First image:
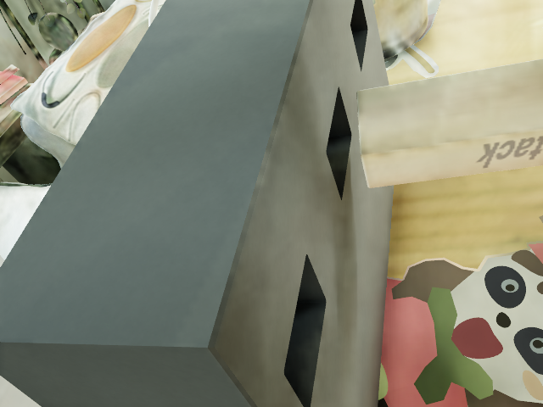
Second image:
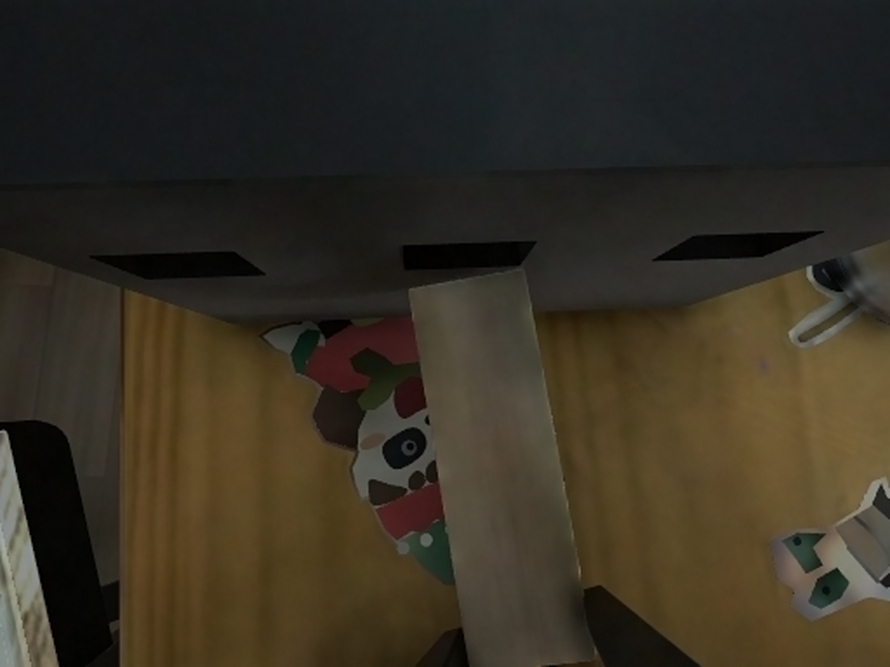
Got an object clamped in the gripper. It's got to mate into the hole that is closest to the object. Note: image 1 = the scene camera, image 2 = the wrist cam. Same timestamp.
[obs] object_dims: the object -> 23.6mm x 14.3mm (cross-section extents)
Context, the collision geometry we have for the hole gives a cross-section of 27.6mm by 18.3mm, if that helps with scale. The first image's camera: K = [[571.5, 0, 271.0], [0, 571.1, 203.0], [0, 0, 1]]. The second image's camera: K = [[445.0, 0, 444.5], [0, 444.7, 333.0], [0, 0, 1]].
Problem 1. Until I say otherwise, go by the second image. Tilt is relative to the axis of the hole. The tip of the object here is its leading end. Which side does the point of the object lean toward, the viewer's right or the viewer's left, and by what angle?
The viewer's left, 7°
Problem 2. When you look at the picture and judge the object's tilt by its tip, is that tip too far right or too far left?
The tip is too far left.
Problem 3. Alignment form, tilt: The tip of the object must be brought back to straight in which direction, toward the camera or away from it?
The tip must be brought back 3° away from the camera.
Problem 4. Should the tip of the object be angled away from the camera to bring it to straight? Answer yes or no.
yes
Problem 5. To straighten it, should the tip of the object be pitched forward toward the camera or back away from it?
The tip should be pitched back away from the camera.
